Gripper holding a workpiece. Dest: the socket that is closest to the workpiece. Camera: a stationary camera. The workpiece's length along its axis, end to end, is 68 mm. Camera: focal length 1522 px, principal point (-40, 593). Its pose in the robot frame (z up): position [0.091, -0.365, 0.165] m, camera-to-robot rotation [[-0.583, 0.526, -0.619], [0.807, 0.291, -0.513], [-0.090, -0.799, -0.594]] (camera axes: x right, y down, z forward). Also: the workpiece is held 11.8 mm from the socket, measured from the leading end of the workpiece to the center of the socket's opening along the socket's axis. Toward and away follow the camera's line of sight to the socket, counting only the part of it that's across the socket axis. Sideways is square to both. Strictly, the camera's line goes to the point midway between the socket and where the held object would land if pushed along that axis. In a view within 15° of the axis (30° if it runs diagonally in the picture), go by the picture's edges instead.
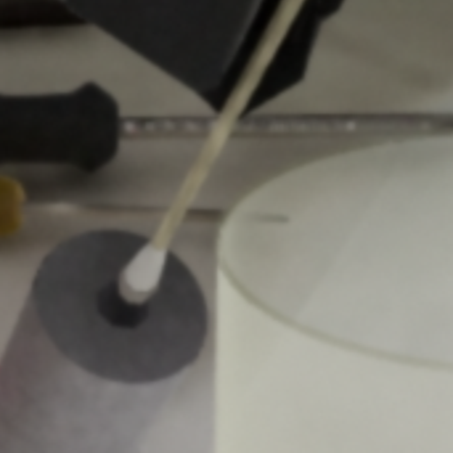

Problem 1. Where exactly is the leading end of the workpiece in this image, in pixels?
(131, 295)
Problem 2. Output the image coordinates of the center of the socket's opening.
(122, 304)
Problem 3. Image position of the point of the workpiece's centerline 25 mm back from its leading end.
(187, 191)
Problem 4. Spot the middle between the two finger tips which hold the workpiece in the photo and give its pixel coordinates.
(292, 29)
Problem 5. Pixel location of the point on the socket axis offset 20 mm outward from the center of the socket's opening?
(162, 228)
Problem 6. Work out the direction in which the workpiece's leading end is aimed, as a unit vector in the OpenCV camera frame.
[-0.19, 0.36, 0.91]
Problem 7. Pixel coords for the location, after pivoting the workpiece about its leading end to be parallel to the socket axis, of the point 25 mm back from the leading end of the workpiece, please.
(186, 189)
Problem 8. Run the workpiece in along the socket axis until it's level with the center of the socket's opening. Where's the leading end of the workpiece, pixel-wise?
(108, 337)
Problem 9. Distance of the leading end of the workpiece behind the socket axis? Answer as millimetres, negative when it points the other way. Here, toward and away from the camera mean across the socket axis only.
-6.6
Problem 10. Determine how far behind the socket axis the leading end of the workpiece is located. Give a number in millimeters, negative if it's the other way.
-6.6
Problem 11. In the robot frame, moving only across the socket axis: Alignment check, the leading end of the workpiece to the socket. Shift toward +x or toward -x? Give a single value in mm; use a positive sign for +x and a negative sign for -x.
-6.0
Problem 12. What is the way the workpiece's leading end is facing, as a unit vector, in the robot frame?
[-0.27, -0.52, -0.81]
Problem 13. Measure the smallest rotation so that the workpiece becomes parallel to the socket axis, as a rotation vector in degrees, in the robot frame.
[1, -1, 0]
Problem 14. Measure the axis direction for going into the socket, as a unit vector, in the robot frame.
[-0.26, -0.51, -0.82]
